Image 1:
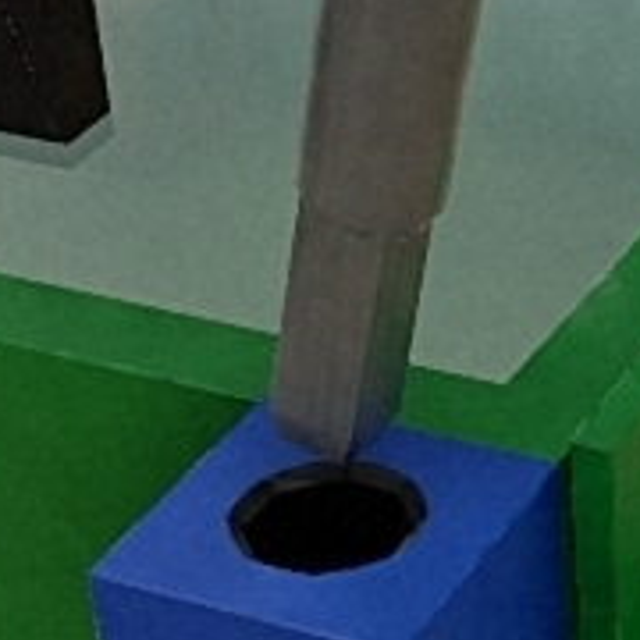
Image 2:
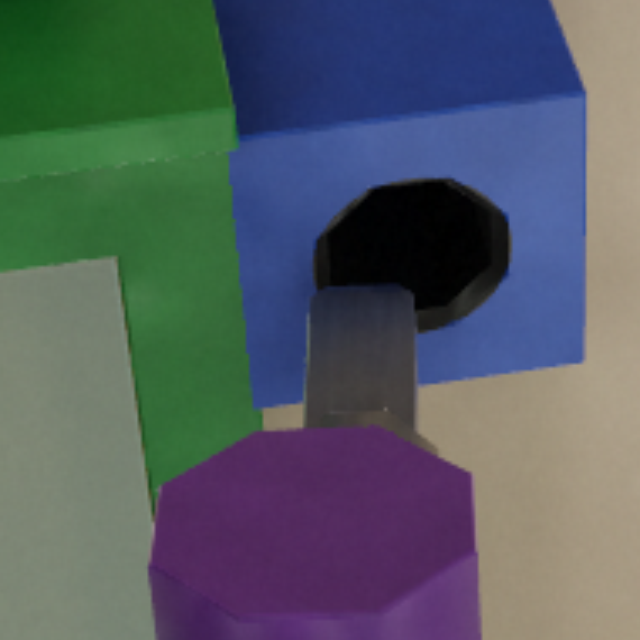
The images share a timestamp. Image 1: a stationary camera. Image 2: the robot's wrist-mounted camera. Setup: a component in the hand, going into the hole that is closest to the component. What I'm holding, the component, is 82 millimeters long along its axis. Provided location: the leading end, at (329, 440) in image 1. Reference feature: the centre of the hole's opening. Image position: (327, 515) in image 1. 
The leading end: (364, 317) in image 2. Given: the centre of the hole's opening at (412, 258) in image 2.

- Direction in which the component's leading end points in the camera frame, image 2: [0.00, -0.48, 0.88]
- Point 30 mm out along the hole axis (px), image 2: (486, 528)
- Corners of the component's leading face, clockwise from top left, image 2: (316, 280), (407, 276), (411, 353), (322, 357)
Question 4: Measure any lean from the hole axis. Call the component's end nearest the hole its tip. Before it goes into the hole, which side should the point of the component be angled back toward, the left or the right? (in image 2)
It should be angled back toward the left.
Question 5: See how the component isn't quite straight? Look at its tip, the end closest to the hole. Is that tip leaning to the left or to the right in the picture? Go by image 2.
Right
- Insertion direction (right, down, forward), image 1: [0.06, 0.77, 0.63]
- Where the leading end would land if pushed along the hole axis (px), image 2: (356, 285)
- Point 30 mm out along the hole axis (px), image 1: (290, 177)
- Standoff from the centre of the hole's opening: 3.9 mm
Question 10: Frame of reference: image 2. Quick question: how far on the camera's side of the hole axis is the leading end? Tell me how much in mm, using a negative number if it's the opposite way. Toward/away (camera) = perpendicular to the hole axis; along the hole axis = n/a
-1.3
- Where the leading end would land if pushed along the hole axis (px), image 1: (333, 480)
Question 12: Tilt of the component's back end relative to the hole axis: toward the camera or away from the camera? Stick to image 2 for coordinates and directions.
Toward
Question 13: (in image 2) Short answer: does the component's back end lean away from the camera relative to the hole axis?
No
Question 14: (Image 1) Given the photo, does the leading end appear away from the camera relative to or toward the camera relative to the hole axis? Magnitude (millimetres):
Away, 5.0 mm
